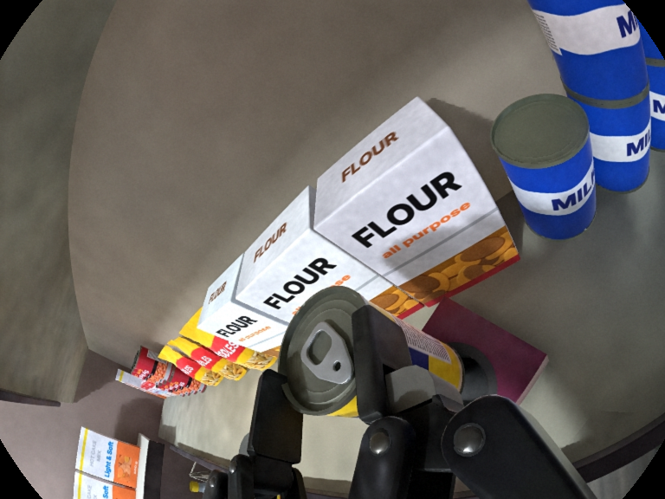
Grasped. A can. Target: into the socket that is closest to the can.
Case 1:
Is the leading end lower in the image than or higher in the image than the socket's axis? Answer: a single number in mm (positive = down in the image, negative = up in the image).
-5.9
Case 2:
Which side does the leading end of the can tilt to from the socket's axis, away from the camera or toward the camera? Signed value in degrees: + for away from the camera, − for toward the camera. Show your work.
If it were straight, the can would be seen about 28° from end-on
It's seen about 27° from end-on
Its tail end leans 28 - 27 = 1° toward the camera, so its leading end points away from the camera
=> 1
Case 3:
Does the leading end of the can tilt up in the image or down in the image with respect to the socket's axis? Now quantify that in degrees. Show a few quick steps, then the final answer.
Leading end at (425, 379)
50 mm back along its center line: (380, 367)
If it were straight, that would be at (379, 368)
The difference has a component of 1.0 px up in the image
At about 1.99 px/mm, that's 1.0 / 1.99 = 0.5 mm
Its tail end leans asin(0.5 / 50) = 1° that way, so its leading end points down in the image
=> 1 degree down
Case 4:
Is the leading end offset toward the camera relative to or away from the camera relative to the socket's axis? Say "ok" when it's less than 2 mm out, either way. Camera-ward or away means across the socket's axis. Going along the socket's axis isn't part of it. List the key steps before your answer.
Leading end at (425, 379), socket at (446, 392)
Gap along the axis ≈ 7.2 mm
Pushed straight in, it lands at (430, 380)
Its miss has a component of 17.8 px away from the camera
Scale that way ≈ 1.37 px/mm
Offset = 17.8 / 1.37 = 13.0 mm
=> away
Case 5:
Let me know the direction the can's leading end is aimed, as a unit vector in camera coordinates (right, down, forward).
[0.70, 0.48, 0.52]
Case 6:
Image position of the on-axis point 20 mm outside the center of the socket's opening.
(432, 390)
